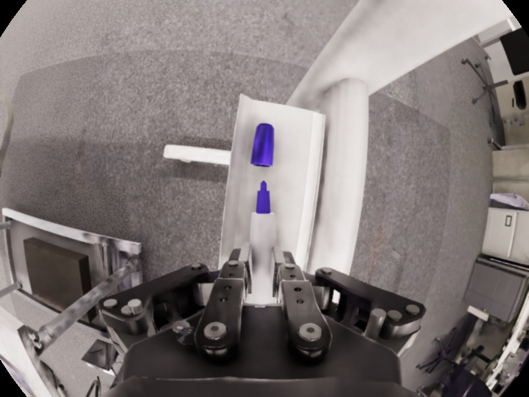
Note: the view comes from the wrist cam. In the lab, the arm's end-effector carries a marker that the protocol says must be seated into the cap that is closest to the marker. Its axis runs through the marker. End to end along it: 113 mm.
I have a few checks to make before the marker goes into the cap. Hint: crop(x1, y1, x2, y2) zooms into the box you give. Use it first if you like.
crop(210, 120, 310, 220)
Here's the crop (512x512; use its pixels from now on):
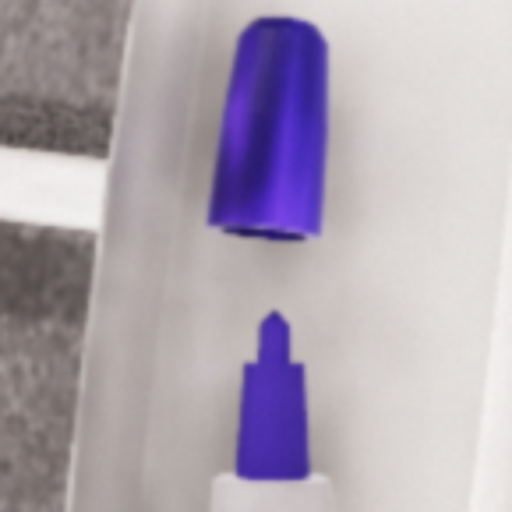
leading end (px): (274, 308)
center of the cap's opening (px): (263, 233)
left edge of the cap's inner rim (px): (218, 229)
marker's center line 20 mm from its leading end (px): (272, 461)
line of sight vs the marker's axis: 88.0°
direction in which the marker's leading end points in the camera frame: [0.01, -1.00, -0.05]
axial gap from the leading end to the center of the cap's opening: 9.7 mm
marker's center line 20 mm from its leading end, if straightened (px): (260, 461)
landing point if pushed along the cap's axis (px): (282, 235)
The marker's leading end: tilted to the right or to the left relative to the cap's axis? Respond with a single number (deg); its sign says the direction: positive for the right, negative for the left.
-4.8
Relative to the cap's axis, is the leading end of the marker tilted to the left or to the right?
left
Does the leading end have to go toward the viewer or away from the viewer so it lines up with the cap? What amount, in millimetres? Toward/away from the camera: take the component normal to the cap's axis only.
Can't tell exactly from this view: somewhere between 10.0 mm toward and 8.0 mm away. I'd look again from closer, or from another side.
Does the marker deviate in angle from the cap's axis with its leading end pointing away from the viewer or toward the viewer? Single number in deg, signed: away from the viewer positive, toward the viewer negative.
-0.3
